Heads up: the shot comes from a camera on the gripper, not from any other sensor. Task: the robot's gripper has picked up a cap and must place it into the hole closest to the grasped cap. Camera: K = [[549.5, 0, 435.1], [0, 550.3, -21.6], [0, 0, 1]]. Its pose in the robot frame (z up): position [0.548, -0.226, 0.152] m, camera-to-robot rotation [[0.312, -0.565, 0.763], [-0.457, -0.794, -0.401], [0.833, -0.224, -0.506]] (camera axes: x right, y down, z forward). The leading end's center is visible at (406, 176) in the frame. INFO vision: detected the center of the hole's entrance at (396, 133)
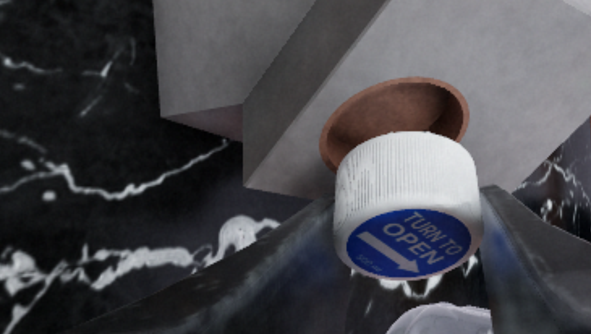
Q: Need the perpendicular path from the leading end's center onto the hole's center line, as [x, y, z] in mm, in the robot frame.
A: [0.0, 5.5, 2.7]
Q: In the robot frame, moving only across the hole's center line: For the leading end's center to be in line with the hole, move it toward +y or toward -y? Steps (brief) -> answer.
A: Move to the right ≈ 0.6 mm, along [0.56, -0.27, 0.78]
Move away from the viewer ≈ -6.2 mm, along [0.06, -0.93, -0.37]
y: 0.6 × -0.27 + -6.2 × -0.93 = 5.6 mm
Answer: +y
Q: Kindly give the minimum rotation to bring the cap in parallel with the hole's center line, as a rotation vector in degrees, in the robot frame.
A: [1, 10, 6]
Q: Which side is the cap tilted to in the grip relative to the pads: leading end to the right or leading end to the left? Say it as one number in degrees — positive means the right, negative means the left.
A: -1
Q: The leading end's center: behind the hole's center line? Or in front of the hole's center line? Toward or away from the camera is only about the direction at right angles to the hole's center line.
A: behind
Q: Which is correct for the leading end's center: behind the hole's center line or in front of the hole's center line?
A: behind
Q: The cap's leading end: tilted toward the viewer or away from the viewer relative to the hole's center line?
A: away
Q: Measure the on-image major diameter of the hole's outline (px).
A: 142
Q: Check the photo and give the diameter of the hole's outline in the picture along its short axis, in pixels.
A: 90
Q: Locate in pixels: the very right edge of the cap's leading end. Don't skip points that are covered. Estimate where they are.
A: (474, 165)
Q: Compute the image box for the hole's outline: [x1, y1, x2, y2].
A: [326, 82, 463, 179]
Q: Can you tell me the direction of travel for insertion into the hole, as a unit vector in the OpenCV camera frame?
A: [-0.28, -0.56, 0.78]
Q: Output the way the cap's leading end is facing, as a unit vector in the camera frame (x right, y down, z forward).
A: [-0.08, -0.57, 0.82]
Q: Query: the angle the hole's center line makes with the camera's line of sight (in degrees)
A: 52
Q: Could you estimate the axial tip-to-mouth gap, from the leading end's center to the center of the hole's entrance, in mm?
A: 6.9
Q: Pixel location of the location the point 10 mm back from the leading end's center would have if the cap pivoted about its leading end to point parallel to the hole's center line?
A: (418, 217)
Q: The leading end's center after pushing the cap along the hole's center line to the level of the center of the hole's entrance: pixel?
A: (399, 150)
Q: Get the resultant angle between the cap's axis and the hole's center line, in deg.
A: 12
